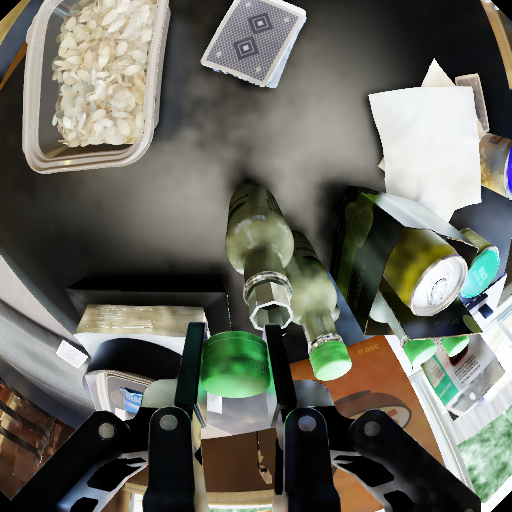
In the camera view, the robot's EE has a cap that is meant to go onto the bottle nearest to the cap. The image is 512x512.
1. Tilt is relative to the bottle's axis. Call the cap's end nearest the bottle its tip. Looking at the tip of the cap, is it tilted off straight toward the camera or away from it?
Toward

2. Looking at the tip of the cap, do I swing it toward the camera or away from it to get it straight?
Away

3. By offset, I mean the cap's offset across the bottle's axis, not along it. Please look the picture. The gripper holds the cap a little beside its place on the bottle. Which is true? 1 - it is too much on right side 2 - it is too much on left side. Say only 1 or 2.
2

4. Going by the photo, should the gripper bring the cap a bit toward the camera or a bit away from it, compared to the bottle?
A bit away from the camera, 4 mm.
